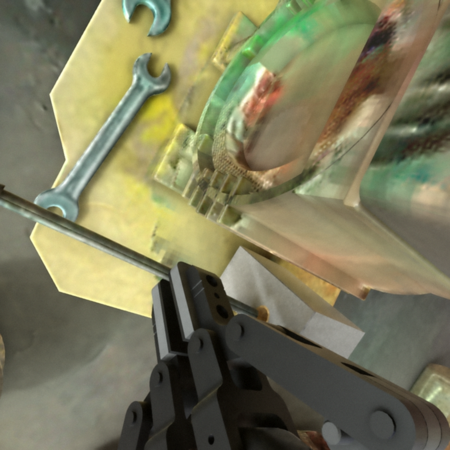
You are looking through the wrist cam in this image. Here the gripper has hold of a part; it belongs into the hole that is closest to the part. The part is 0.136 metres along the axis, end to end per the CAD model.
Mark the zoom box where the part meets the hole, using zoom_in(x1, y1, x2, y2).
zoom_in(210, 260, 310, 360)
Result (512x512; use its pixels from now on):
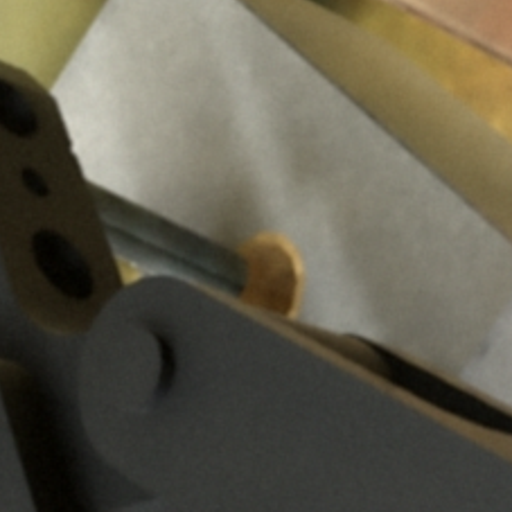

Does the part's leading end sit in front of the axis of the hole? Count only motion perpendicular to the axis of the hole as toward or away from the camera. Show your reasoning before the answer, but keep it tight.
Leading end at [229, 277], hole at [260, 290]
Gap along the axis ≈ 0.2 mm
Pushed straight in, it lands at [230, 278]
Its miss has a component of 31.7 px away from the viewer
Scale that way ≈ 6.59 px/mm
Offset = 31.7 / 6.59 = 4.8 mm
So: no

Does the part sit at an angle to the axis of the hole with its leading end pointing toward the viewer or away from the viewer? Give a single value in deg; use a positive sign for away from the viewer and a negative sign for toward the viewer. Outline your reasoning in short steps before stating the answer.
Leading end at [229, 277]
10 mm back along its center line: [165, 248]
If it were straight, that would be at [163, 254]
The difference has a component of 0.3 px away from the viewer
At about 6.33 px/mm, that's 0.3 / 6.33 = 0.0 mm
Its back end leans asin(0.0 / 10) = 0° that way
So: 0

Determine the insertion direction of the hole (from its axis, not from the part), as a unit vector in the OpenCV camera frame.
[0.74, 0.39, 0.54]

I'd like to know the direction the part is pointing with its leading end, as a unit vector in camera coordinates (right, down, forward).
[0.72, 0.45, 0.53]

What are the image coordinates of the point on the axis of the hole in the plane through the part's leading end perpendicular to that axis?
[258, 290]
